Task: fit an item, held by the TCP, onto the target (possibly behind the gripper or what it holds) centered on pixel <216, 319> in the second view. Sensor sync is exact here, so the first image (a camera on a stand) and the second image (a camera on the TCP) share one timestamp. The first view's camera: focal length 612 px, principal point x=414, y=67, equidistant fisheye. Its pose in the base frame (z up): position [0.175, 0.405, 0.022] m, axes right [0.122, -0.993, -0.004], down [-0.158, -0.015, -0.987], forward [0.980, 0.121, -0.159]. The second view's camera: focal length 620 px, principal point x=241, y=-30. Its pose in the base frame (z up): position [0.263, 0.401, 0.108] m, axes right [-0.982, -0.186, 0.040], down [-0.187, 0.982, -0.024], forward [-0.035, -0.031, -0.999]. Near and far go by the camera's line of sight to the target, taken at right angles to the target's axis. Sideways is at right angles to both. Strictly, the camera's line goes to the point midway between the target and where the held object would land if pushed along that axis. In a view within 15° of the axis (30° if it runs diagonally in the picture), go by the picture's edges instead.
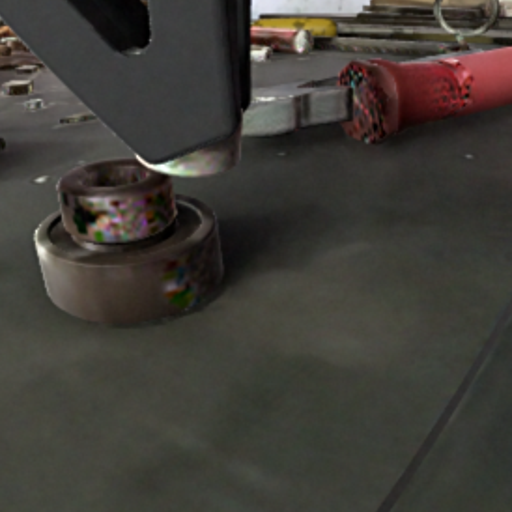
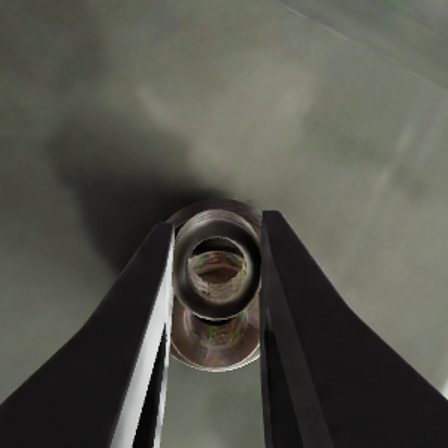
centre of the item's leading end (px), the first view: x=187, y=160
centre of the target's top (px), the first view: x=113, y=174
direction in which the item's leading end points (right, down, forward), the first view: [-0.14, 0.98, 0.15]
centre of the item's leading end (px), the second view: x=216, y=254
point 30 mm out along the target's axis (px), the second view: x=216, y=438
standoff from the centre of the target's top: 2.5 mm
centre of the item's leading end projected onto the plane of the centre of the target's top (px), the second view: x=216, y=248
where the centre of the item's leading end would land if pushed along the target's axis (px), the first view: x=189, y=175
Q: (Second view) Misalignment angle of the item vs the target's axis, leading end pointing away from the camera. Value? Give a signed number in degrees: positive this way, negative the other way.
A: 8
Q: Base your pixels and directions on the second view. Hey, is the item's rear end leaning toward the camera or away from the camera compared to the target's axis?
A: toward
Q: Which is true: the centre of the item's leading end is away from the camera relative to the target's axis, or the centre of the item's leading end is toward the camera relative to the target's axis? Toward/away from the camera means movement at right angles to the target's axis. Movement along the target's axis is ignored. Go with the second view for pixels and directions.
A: toward
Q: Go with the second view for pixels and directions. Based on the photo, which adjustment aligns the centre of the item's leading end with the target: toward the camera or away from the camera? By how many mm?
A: away, 12.9 mm
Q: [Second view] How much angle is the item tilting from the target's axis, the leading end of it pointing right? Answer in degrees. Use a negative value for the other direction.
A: 0
